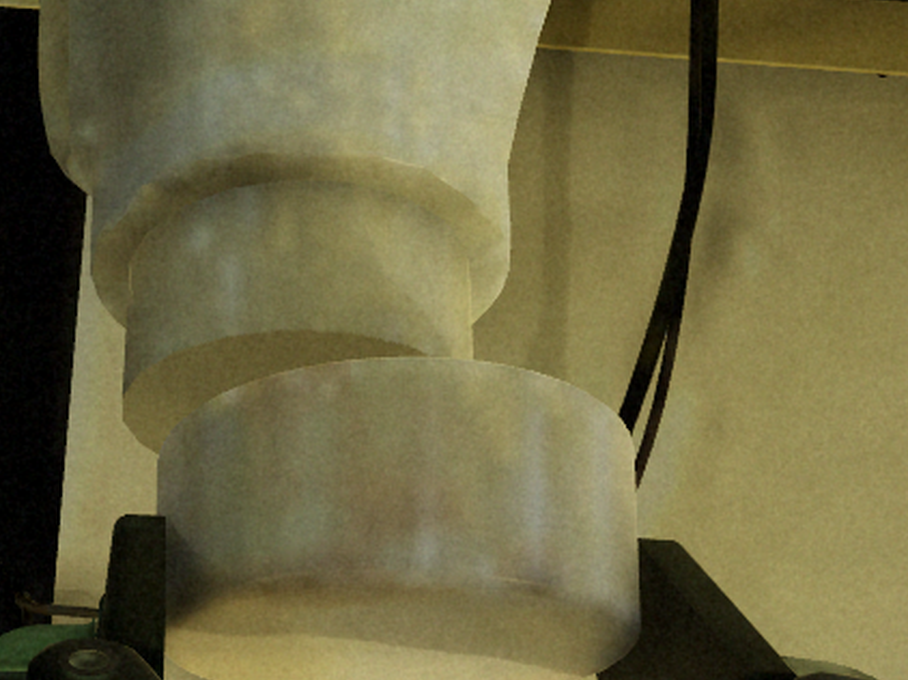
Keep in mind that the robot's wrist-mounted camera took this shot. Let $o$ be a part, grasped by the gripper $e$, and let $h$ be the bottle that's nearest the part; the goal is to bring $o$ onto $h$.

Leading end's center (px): x=387, y=462
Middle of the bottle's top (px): x=295, y=417
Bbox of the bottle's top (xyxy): [123, 331, 471, 484]
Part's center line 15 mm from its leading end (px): x=389, y=568
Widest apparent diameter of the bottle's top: 349 px
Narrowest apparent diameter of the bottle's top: 153 px
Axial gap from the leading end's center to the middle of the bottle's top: 18.7 mm
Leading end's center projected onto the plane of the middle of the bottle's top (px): x=385, y=337
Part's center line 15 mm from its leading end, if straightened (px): x=389, y=568
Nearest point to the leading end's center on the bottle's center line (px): x=294, y=528

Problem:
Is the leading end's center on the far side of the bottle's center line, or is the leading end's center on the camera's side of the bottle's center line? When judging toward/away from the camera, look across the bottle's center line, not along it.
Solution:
Camera's side

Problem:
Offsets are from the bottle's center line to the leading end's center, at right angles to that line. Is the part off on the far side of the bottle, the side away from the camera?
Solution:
No

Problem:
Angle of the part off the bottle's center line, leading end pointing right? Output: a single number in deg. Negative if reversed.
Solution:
0.3

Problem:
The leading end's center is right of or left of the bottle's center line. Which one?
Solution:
Right
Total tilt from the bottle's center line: 0.3 degrees
